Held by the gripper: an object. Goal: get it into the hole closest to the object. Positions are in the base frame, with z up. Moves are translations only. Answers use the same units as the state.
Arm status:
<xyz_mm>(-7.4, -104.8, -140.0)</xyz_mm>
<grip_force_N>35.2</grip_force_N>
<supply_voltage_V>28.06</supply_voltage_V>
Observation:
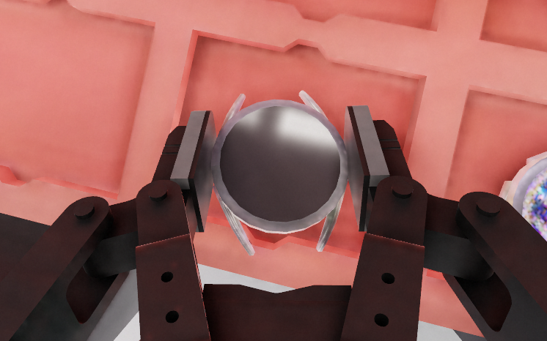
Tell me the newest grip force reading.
35.2 N
